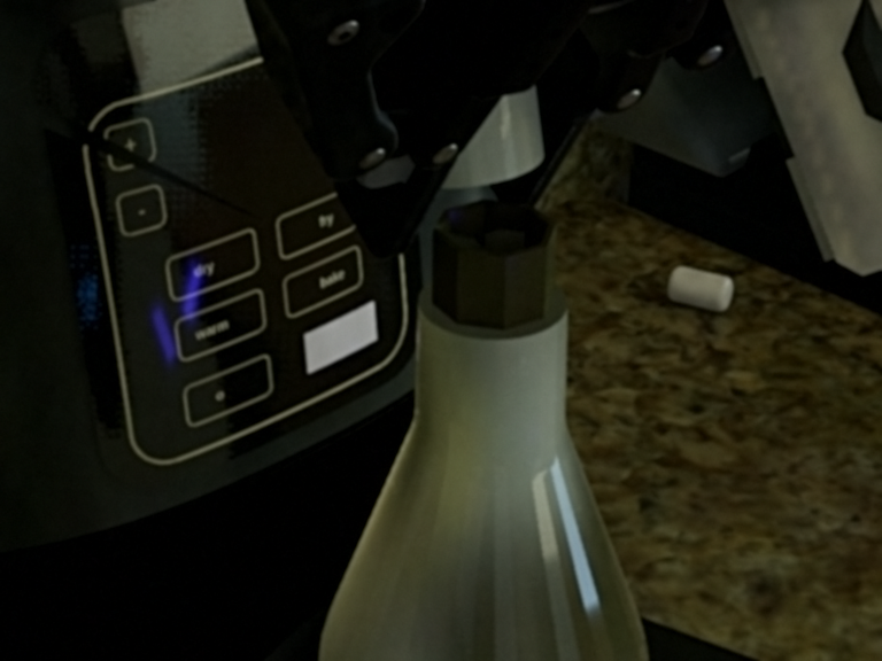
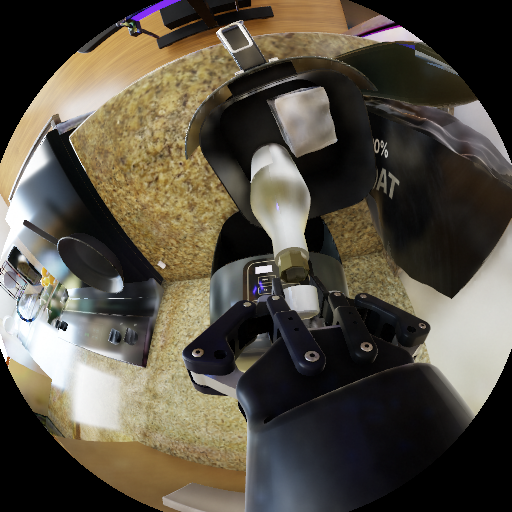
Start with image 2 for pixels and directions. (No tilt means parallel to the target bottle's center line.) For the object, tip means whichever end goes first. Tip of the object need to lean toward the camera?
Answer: No
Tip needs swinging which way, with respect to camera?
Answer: Away from the camera.
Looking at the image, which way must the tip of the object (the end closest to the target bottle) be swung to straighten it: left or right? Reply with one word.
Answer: left
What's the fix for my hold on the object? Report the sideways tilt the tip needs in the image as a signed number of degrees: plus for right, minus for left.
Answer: -2°
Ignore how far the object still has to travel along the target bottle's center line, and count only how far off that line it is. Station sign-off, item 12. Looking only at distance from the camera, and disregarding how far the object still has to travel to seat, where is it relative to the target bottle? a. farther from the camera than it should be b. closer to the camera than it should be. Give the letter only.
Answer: a
